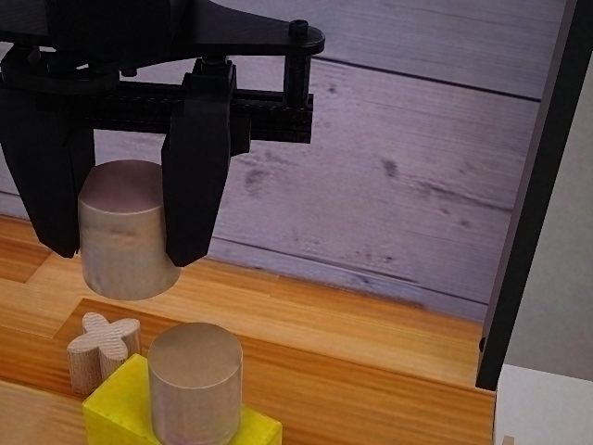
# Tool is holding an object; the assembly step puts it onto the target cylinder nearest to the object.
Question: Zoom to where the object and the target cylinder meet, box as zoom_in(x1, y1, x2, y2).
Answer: zoom_in(0, 105, 340, 445)
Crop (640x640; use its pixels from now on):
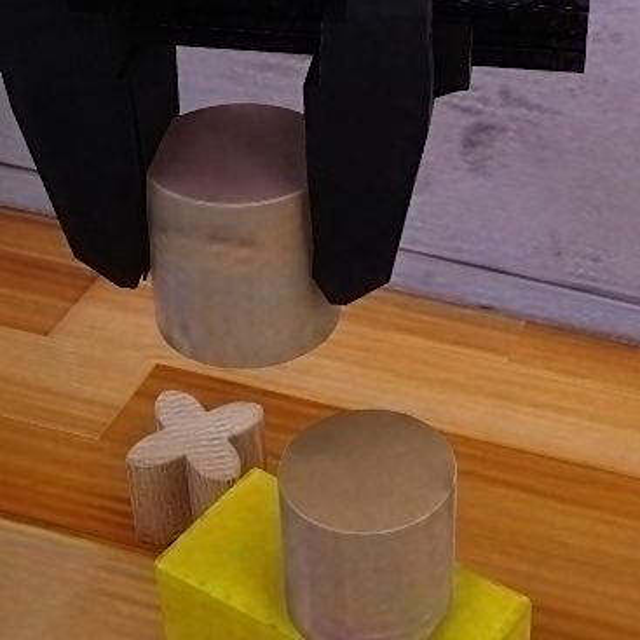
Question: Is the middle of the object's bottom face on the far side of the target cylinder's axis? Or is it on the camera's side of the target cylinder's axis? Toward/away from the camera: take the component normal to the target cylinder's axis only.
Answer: Far side
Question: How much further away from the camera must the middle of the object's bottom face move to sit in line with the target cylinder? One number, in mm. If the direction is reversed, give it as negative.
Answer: -16
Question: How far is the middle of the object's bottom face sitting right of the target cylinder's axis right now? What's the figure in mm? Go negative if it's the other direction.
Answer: -18
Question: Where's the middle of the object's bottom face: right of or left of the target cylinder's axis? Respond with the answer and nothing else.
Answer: Left
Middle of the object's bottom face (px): (249, 312)
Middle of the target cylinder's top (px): (367, 467)
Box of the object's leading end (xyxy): [156, 259, 342, 371]
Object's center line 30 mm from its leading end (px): (239, 152)
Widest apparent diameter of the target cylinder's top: 180 px
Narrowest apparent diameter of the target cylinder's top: 126 px
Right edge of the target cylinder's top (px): (457, 461)
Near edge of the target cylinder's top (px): (373, 533)
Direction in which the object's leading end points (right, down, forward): [-0.06, 0.82, 0.56]
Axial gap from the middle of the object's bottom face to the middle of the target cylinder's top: 20 mm
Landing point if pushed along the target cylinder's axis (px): (256, 405)
